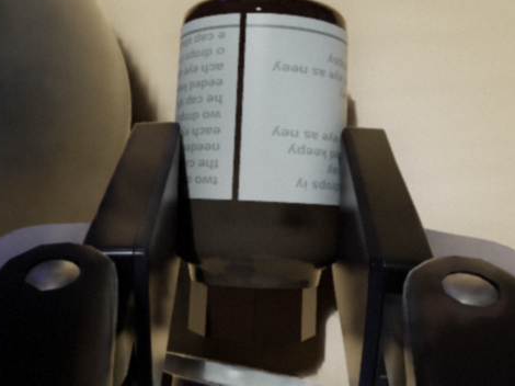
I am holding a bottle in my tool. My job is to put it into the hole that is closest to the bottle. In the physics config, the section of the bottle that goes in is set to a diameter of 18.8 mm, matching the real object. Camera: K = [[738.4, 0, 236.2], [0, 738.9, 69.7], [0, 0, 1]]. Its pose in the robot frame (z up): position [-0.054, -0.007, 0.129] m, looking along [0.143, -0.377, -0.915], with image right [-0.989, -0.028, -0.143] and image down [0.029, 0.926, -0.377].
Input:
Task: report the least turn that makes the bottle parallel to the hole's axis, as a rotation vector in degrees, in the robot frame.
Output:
[11, -2, -6]

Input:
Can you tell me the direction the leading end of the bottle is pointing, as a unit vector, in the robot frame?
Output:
[0.05, 0.98, -0.19]

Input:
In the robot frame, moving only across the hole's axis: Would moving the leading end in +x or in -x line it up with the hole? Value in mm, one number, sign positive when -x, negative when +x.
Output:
-0.7

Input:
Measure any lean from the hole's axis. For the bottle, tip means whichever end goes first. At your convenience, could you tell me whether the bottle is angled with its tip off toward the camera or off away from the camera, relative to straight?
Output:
Away

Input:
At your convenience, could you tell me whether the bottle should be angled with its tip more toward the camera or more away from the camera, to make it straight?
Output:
Toward

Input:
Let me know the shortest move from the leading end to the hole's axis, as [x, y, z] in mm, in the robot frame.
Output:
[0.7, -0.1, -4.0]

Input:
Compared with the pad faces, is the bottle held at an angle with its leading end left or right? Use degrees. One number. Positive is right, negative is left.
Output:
-0.9

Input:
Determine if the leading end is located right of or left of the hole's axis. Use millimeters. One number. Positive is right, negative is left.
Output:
0.2

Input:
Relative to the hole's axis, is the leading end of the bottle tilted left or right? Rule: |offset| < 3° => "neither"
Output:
right

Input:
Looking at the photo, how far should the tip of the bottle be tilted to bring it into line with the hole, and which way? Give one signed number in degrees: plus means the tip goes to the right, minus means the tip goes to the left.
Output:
-7.7°

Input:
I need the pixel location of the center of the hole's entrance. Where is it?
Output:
(244, 367)

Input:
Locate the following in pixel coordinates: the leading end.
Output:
(251, 331)

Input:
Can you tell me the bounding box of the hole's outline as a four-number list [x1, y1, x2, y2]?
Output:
[181, 355, 307, 380]

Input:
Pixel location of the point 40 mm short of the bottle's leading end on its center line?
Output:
(262, 59)

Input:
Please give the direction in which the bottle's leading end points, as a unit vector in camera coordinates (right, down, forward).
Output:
[-0.05, 0.98, -0.19]

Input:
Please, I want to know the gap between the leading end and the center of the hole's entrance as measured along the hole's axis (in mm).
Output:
4.9 mm

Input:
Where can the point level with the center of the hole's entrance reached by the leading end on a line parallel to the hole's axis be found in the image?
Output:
(245, 368)
